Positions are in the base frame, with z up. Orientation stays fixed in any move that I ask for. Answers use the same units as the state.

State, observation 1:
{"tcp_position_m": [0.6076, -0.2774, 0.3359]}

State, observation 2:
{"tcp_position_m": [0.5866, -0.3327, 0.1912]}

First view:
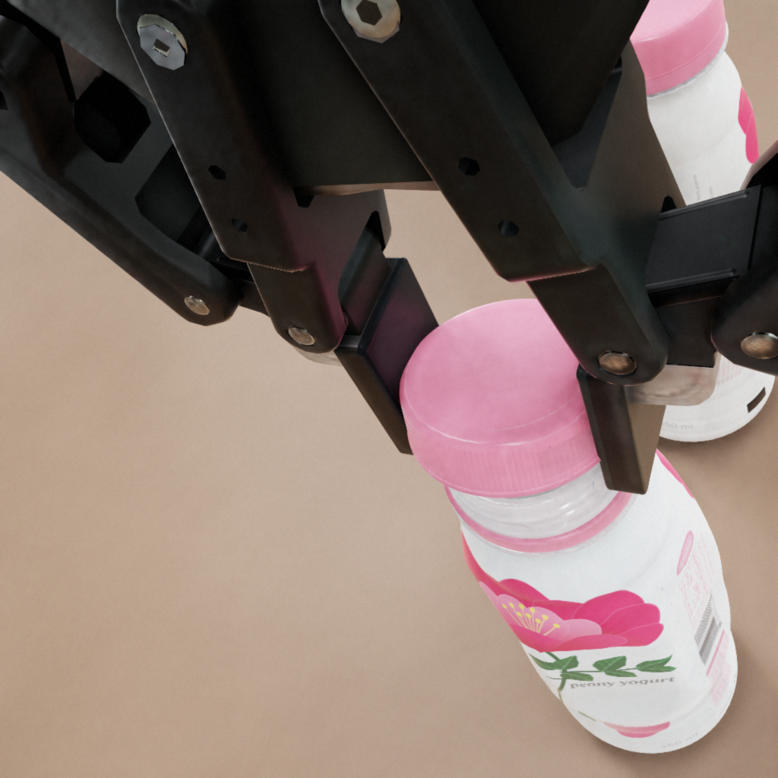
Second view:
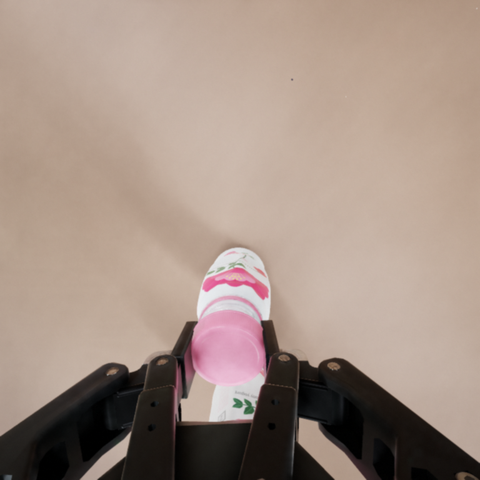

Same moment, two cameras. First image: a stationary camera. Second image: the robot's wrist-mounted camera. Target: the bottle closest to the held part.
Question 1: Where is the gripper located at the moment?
[0.5866, -0.3327, 0.1912]

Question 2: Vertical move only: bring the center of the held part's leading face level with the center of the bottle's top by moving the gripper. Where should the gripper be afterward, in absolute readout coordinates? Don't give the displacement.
[0.5866, -0.3327, 0.1858]

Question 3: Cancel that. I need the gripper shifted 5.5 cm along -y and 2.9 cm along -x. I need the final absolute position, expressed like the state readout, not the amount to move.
[0.5576, -0.3877, 0.1912]
